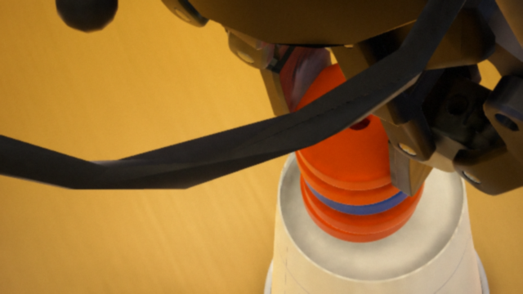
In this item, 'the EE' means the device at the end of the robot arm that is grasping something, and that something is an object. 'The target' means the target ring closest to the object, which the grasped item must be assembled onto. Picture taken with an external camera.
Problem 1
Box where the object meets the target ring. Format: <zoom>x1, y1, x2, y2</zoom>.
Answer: <zoom>250, 40, 460, 250</zoom>
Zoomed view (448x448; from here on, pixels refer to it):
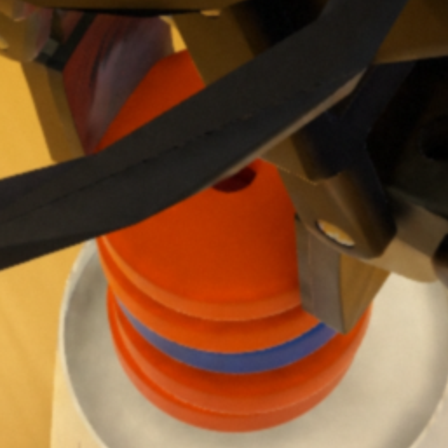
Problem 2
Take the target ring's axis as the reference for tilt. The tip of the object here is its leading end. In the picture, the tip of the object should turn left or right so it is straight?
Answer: left
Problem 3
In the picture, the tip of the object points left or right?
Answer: right
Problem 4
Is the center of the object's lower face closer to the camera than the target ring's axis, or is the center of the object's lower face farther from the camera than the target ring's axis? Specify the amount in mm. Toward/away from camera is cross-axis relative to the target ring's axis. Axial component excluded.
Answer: closer, 0.1 mm
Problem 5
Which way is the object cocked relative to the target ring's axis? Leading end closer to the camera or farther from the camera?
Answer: farther
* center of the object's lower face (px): (233,193)
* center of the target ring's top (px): (229,201)
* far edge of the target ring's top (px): (222,80)
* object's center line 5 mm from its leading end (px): (231,179)
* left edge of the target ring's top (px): (92,210)
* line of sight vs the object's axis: 22.3°
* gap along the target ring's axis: 2.8 mm
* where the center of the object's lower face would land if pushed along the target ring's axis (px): (234,202)
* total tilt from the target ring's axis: 4.2°
